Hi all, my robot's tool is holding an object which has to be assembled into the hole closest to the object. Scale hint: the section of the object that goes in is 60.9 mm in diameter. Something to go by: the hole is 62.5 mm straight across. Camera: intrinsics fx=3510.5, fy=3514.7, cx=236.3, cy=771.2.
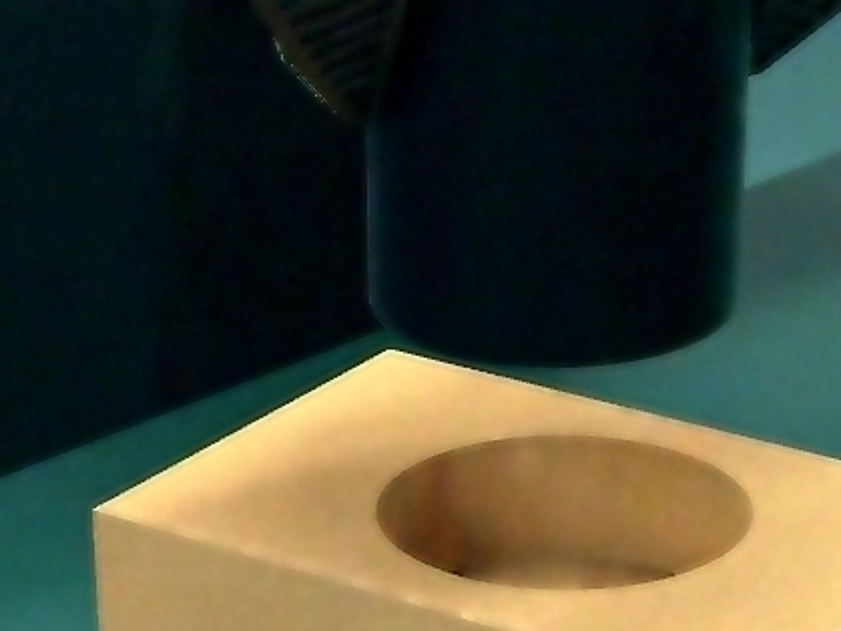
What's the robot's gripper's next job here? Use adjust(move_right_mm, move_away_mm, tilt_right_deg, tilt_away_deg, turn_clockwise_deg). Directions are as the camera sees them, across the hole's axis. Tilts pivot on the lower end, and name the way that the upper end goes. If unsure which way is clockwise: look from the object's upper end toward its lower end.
adjust(2.2, -11.7, 0, 1, 0)
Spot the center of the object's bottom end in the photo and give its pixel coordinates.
(553,298)
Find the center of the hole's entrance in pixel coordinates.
(563,508)
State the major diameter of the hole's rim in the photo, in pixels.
377
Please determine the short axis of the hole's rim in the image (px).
155
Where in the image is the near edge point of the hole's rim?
(562,590)
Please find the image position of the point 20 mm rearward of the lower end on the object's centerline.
(554,182)
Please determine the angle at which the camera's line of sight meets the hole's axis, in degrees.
66
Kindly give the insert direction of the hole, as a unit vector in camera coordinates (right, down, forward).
[0.03, 0.88, 0.48]
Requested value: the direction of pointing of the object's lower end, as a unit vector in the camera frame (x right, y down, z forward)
[0.03, 0.87, 0.48]
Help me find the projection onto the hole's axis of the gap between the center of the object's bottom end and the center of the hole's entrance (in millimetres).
32.7
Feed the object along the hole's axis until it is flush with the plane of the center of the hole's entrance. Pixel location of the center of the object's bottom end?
(550,480)
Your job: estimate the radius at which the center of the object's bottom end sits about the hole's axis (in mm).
11.9
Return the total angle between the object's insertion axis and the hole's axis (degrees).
1
